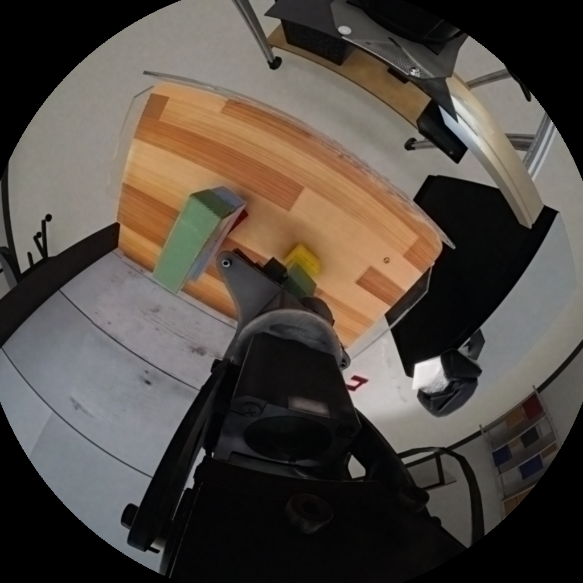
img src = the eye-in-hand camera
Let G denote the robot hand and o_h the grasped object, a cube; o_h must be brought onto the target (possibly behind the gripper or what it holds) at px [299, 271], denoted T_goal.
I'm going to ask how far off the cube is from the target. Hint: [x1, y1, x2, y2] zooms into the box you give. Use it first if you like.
[240, 210, 340, 310]
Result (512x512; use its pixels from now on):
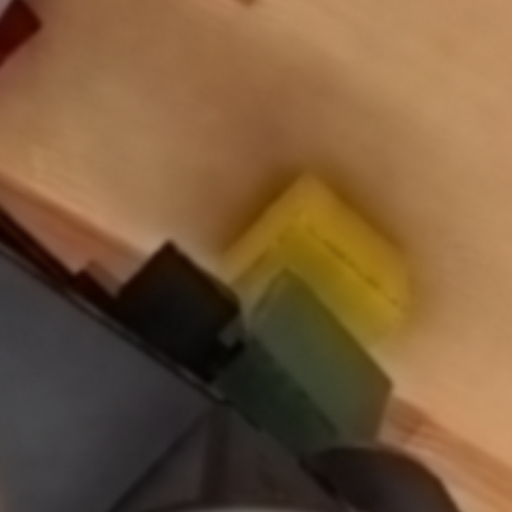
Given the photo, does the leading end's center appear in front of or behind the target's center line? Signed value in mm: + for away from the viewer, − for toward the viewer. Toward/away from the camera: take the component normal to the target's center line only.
-4.2
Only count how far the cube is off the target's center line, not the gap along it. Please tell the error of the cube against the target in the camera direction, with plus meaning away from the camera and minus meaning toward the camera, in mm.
-4.2 mm
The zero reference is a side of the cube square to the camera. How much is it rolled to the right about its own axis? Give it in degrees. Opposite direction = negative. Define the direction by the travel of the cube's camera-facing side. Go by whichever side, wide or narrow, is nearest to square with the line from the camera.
24
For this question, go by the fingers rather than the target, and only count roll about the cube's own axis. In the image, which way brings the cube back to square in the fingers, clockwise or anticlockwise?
anticlockwise
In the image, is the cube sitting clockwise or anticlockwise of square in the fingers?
clockwise
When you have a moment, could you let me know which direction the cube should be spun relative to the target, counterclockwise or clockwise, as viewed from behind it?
Counterclockwise
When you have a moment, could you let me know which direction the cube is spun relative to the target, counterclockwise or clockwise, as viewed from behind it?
Clockwise
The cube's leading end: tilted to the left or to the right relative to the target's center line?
Right
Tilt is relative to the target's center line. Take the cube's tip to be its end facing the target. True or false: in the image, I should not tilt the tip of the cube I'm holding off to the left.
False
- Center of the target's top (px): (304, 313)
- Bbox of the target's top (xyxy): [198, 214, 411, 404]
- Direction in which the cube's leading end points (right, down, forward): [0.24, -0.49, 0.84]
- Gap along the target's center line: 29.4 mm
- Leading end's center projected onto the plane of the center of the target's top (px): (293, 292)
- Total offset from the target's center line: 5.1 mm
